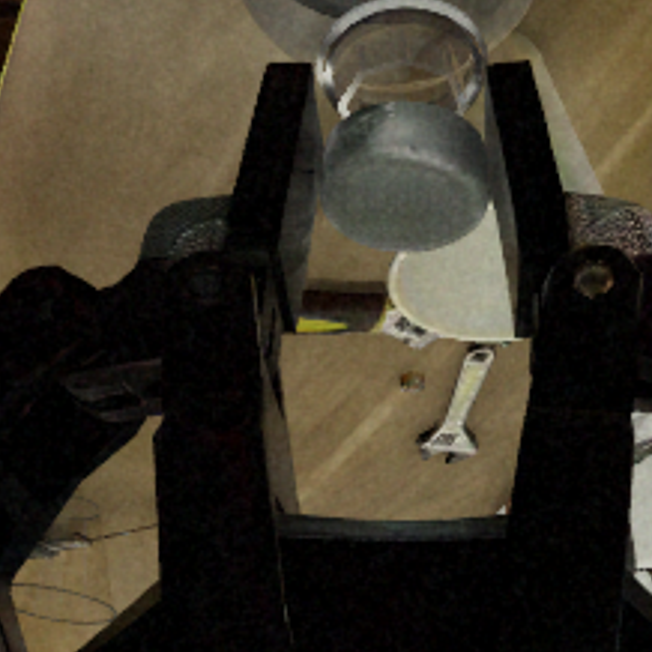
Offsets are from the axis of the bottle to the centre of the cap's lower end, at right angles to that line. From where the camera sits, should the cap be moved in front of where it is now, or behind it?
in front
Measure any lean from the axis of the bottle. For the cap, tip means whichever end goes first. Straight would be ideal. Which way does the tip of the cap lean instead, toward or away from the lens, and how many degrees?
Toward the lens, 3°
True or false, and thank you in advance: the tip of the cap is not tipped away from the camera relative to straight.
True
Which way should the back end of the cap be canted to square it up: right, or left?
It should be canted right.
